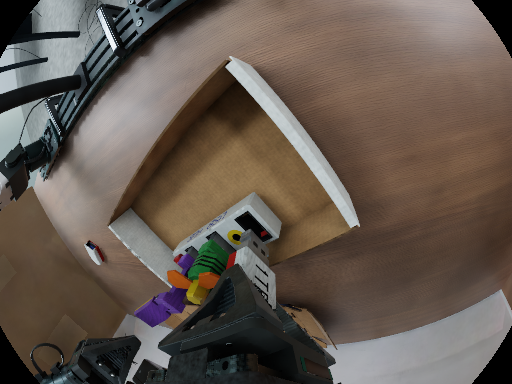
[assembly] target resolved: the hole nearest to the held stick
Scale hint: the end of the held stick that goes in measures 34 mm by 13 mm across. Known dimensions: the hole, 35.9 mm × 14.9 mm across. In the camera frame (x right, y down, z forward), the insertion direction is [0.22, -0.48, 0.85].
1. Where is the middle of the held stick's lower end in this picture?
(255, 240)

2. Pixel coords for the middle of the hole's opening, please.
(253, 228)

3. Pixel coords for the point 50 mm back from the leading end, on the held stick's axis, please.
(252, 274)

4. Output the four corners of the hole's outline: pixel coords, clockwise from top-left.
(236, 219), (247, 212), (270, 236), (259, 242)

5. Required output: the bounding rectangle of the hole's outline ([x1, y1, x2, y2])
[236, 212, 270, 242]

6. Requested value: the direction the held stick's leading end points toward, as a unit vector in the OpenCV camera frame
[0.05, -0.40, 0.92]

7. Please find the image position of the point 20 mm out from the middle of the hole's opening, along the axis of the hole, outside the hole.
(249, 240)

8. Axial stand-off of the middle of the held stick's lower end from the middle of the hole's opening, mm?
9.9 mm

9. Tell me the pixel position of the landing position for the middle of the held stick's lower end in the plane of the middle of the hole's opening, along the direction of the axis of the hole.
(257, 234)

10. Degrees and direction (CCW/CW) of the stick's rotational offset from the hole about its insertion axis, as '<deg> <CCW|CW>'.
4 CW

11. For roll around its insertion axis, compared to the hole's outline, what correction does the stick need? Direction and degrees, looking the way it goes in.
Counterclockwise 4°

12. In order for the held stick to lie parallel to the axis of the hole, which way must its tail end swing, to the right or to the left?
left

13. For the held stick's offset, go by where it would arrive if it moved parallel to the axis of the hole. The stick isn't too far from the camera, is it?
Yes, it is.

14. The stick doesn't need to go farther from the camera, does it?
No, it doesn't.

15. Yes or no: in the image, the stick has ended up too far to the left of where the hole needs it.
No

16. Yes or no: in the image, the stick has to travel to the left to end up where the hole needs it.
Yes

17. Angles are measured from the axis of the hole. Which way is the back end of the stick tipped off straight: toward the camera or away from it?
The back end is tipped toward the camera.
